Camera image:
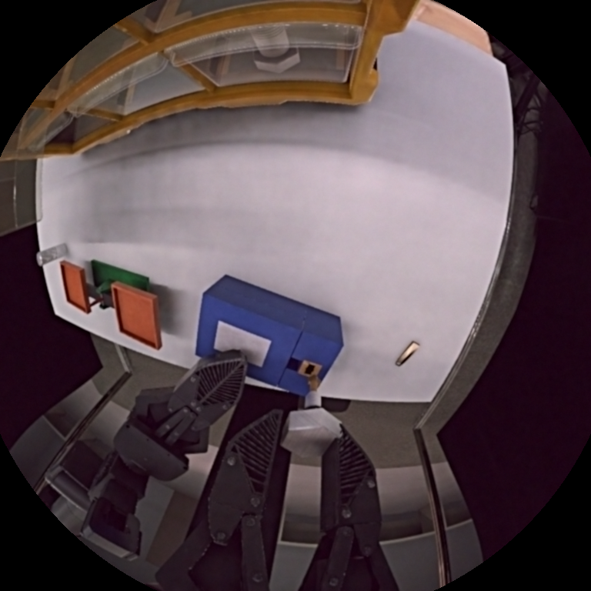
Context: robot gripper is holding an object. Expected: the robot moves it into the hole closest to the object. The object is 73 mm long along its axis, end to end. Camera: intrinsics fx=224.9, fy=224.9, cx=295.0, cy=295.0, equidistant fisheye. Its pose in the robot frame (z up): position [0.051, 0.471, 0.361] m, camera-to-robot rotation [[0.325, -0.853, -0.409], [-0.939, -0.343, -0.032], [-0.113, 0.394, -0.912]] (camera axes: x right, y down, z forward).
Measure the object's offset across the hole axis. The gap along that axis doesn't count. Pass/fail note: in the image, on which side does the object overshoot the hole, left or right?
Right
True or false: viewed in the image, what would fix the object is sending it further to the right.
False
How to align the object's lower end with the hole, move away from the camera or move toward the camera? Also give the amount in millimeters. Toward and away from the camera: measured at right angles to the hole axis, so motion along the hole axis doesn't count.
Away, 4 mm
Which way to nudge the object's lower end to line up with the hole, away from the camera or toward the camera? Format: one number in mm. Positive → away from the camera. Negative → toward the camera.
+4
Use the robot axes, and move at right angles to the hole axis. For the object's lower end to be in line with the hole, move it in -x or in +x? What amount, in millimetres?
-x, 5 mm
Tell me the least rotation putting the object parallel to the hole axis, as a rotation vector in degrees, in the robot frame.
[0, -5, 0]
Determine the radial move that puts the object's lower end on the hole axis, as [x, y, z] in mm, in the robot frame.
[-5.0, 3.0, 0.0]
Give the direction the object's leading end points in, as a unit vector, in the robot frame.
[-0.08, -0.01, -1.00]
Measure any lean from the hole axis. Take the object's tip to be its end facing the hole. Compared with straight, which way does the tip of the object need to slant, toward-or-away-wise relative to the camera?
Toward the camera
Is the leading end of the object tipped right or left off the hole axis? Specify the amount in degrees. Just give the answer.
Left, 1 degree
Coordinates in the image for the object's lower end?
(314, 375)
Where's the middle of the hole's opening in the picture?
(309, 369)
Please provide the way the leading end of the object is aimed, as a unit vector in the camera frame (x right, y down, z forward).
[0.09, -0.32, 0.94]
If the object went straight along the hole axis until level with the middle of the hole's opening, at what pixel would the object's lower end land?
(314, 367)
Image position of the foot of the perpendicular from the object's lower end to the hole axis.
(308, 378)
